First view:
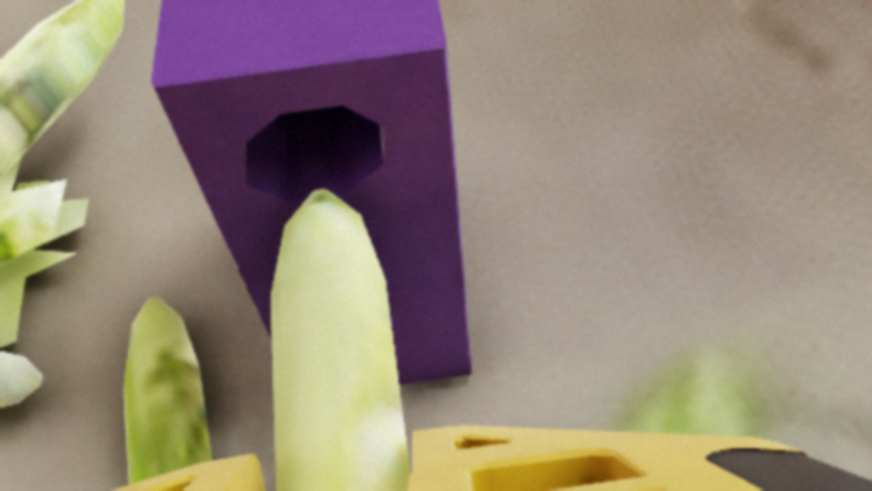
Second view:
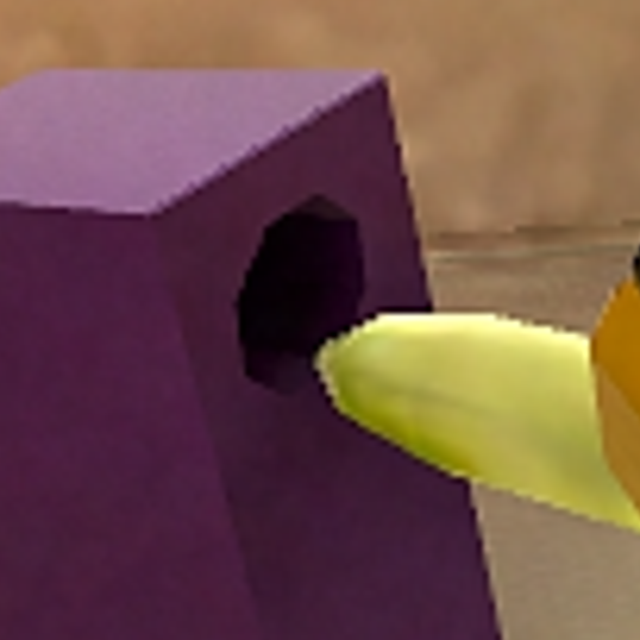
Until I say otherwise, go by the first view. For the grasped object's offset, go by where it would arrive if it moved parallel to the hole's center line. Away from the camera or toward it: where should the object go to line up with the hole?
Toward it
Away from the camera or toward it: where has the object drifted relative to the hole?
Away from it
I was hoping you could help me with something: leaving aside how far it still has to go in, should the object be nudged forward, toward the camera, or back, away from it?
forward
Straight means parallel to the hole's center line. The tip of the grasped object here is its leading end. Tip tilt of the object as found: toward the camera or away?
As found, the tip is tilted 7° toward the camera.
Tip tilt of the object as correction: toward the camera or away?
As correction, the tip should be tilted 7° away from the camera.
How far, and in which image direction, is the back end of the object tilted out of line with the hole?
2° to the right
